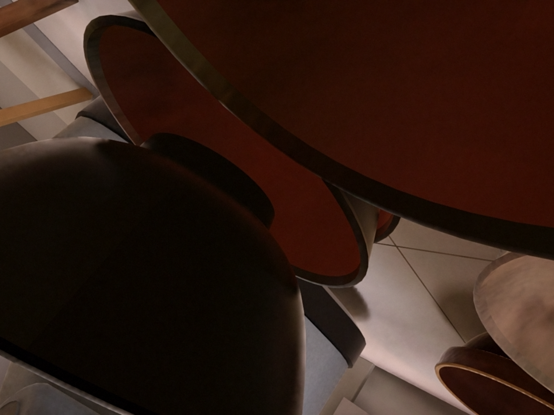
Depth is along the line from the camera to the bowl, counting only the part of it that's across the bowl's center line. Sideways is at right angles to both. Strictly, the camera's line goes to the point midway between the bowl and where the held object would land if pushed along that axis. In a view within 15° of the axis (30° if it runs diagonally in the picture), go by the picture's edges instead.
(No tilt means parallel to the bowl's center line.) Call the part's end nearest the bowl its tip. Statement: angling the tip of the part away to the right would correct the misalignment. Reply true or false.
true

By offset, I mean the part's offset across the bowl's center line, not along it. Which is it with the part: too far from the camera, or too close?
Too close to the camera, 6.1 mm.

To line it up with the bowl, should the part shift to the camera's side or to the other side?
the other side
